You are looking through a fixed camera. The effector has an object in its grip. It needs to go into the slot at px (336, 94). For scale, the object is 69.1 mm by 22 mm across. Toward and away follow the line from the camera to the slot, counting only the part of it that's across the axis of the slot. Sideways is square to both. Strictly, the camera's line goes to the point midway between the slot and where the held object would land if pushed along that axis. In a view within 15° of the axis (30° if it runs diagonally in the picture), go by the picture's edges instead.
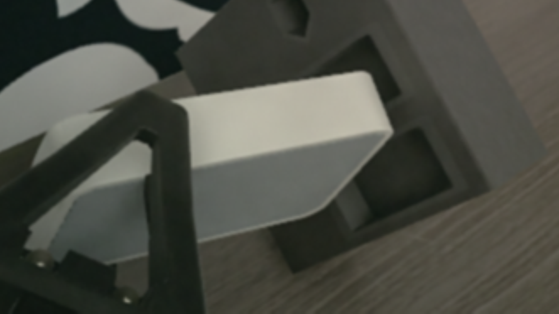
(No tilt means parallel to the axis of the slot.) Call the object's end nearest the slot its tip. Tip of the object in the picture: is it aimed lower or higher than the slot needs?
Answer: lower
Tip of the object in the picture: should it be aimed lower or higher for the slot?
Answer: higher
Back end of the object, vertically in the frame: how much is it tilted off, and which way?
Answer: 16°, up
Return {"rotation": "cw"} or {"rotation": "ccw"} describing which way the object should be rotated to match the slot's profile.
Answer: {"rotation": "cw"}
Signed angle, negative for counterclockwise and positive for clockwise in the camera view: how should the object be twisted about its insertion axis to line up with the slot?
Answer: 11°
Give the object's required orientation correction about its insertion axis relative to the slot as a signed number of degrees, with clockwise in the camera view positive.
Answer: 11°
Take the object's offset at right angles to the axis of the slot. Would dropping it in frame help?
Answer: No
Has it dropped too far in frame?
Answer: Yes
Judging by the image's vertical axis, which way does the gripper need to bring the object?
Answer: Up
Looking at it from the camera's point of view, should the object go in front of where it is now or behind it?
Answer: behind
